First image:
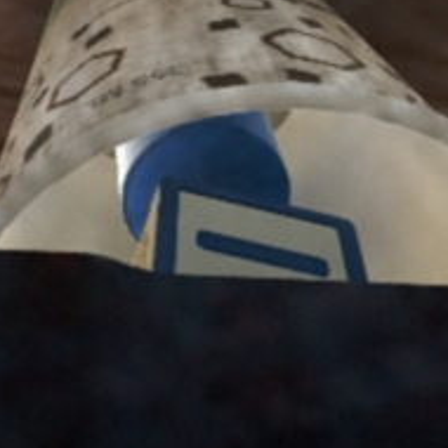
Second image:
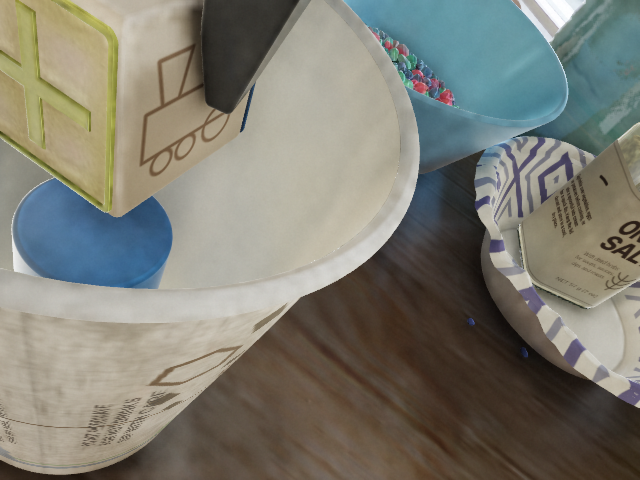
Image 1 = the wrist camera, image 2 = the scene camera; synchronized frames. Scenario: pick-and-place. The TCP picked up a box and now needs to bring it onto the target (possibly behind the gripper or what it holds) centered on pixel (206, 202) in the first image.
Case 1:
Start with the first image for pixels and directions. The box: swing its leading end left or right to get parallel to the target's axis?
left
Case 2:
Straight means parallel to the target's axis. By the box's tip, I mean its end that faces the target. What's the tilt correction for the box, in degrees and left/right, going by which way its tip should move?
6° left
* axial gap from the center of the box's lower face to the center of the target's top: 25 mm
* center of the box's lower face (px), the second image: (117, 128)
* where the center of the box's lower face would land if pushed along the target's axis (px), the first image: (207, 192)
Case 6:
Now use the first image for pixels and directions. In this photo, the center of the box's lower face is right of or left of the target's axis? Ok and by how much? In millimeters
right, 1 mm
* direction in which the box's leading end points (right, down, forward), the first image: [0.02, -0.44, 0.90]
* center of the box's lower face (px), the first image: (226, 279)
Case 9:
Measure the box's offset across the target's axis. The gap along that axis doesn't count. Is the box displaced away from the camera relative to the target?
No
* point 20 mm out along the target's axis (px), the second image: (107, 154)
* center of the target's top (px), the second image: (97, 225)
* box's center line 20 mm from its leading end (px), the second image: (120, 16)
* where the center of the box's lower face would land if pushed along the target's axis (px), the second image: (103, 219)
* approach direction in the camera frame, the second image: [-0.39, 0.58, 0.71]
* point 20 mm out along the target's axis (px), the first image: (221, 271)
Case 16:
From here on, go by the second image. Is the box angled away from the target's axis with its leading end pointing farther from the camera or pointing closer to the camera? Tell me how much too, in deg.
closer, 2 degrees
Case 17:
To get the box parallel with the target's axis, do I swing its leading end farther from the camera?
yes
